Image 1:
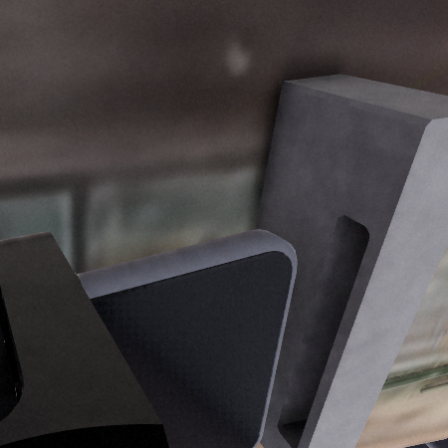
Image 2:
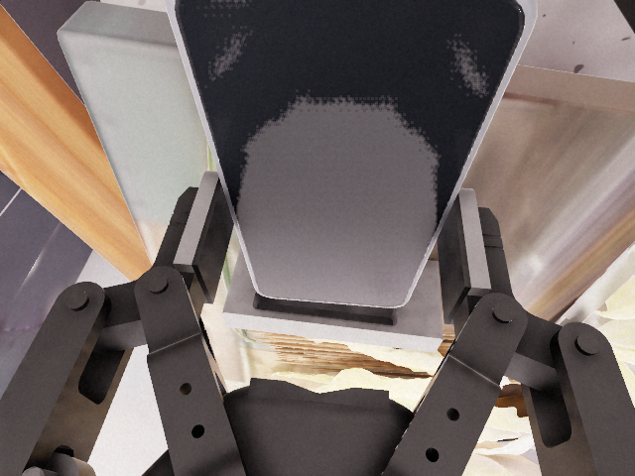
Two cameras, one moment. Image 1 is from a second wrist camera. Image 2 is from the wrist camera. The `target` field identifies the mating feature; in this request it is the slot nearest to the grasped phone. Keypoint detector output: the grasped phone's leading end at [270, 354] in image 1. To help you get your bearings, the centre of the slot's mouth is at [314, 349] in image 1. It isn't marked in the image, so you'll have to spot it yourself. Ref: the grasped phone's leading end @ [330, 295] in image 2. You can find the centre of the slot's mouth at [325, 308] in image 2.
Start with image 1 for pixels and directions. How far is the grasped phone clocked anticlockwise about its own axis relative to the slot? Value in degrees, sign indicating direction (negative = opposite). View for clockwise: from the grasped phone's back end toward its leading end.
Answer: 1.5
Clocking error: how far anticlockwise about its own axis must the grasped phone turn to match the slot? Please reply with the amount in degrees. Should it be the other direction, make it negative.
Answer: -1.5
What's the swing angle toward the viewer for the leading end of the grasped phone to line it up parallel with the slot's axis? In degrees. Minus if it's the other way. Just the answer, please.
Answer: 3.5
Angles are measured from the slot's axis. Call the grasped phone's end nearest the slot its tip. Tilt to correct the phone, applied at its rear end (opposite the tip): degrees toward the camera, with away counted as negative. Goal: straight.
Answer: -3.5°
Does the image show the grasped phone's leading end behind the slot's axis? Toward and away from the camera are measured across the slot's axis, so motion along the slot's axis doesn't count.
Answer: No
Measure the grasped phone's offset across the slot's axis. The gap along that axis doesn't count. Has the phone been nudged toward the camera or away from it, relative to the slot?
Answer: Toward it
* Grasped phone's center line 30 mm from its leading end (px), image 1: [166, 386]
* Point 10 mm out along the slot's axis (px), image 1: [280, 356]
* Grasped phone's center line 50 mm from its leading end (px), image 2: [333, 242]
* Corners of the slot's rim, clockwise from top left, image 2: [255, 290], [397, 307], [397, 326], [251, 308]
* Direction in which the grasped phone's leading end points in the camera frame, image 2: [0.00, 0.51, 0.86]
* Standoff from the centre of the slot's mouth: 13 mm
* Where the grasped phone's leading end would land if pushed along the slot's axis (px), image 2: [328, 309]
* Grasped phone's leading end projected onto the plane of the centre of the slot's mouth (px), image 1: [317, 344]
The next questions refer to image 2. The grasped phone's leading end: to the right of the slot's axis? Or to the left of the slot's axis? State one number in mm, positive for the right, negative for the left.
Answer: 2
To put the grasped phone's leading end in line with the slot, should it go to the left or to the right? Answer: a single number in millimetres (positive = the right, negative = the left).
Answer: -2
